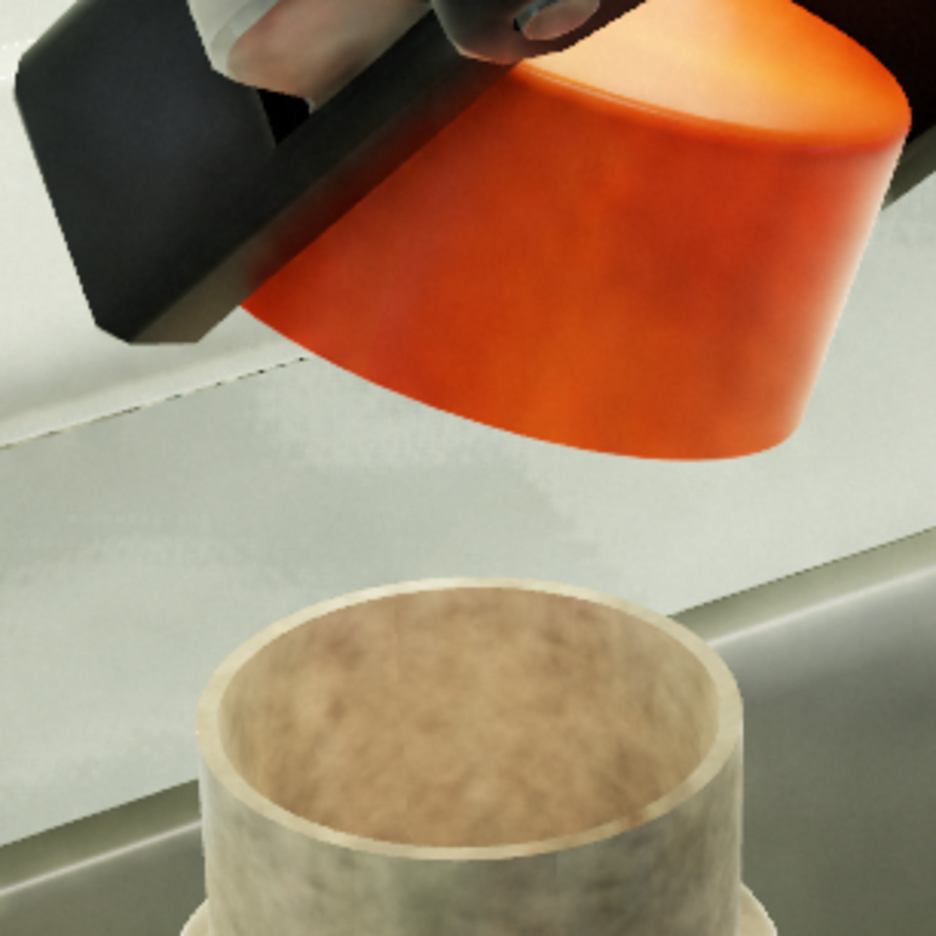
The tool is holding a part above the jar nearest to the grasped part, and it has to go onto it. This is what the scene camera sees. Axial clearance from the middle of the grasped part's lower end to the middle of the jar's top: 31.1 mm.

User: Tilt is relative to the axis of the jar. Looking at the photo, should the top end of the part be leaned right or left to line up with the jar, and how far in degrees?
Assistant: Left, 19°

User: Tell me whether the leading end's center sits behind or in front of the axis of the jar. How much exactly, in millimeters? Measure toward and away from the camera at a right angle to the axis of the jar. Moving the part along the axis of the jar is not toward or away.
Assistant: 1 mm in front

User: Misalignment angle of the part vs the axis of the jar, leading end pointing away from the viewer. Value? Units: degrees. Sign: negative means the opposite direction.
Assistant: -7

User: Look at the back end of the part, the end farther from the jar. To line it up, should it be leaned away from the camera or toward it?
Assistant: Toward it
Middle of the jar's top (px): (469, 708)
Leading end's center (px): (492, 314)
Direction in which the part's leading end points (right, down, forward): [-0.31, 0.85, 0.42]
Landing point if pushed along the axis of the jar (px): (502, 711)
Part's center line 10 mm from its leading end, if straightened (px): (489, 176)
